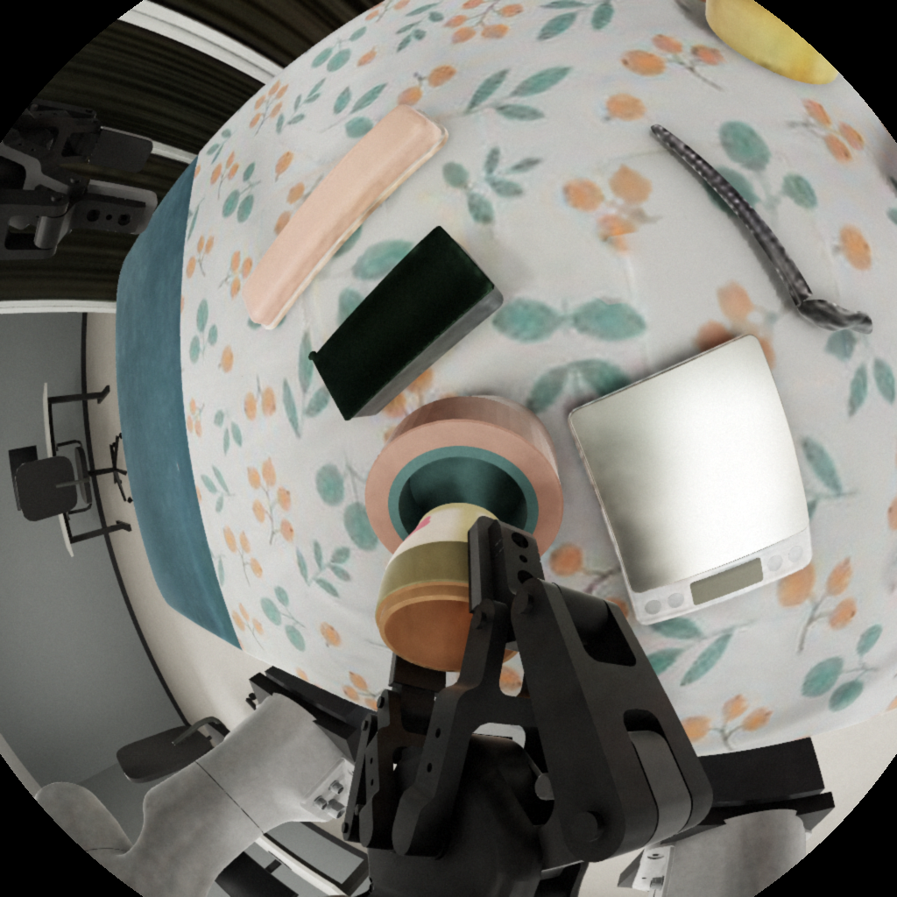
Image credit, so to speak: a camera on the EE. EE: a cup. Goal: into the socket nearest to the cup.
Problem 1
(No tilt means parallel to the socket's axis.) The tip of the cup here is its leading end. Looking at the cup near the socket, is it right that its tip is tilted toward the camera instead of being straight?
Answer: Yes

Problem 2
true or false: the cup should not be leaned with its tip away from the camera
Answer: false

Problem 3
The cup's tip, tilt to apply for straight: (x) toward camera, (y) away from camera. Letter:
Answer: y

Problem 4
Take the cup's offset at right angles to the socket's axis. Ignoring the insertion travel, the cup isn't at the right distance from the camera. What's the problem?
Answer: It's too far from the camera.

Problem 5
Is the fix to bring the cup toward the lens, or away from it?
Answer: Toward the lens, 10.5 mm.

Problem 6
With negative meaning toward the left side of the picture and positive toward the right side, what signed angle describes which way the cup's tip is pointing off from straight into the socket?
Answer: -2°

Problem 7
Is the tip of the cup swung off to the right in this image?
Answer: No.

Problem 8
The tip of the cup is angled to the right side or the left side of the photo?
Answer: It is angled to the left side.
